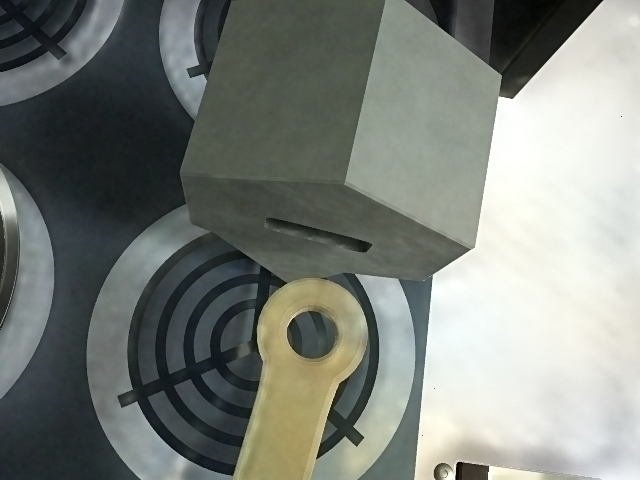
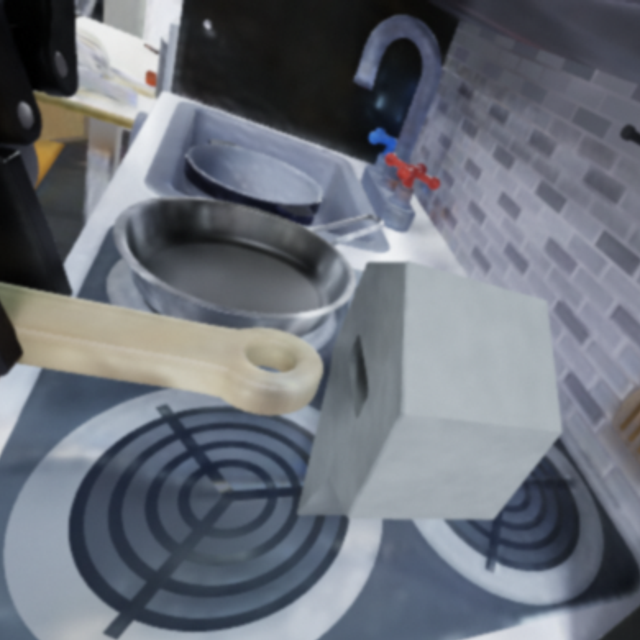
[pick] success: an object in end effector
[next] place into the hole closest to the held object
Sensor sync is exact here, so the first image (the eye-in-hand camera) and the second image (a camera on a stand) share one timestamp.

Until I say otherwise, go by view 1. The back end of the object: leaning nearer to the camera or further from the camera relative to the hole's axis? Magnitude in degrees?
further, 1°
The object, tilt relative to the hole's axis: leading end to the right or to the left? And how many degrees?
right, 4°
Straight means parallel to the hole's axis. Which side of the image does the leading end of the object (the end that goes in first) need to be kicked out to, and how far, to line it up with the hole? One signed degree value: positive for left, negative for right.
4°
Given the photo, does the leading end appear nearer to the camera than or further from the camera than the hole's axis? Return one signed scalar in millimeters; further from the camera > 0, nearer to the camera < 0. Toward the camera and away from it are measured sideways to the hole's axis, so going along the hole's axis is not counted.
0.1
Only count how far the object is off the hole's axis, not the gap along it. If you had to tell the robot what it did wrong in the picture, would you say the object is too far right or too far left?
I'd say it's too far right.
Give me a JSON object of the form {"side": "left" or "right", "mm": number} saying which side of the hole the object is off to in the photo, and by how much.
{"side": "right", "mm": 5.1}
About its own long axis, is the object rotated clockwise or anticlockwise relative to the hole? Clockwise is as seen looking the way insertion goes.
anticlockwise
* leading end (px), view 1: [327, 282]
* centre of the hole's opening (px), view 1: [317, 235]
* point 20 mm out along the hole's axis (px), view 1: [300, 309]
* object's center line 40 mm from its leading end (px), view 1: [281, 438]
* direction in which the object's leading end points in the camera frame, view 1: [0.28, -0.93, 0.26]
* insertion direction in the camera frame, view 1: [0.21, -0.94, 0.28]
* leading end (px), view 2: [320, 379]
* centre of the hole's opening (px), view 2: [357, 373]
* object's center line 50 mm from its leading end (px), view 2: [110, 343]
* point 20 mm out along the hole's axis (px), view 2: [290, 363]
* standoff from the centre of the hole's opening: 11.7 mm
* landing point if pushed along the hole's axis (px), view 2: [359, 384]
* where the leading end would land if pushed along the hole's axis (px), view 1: [336, 240]
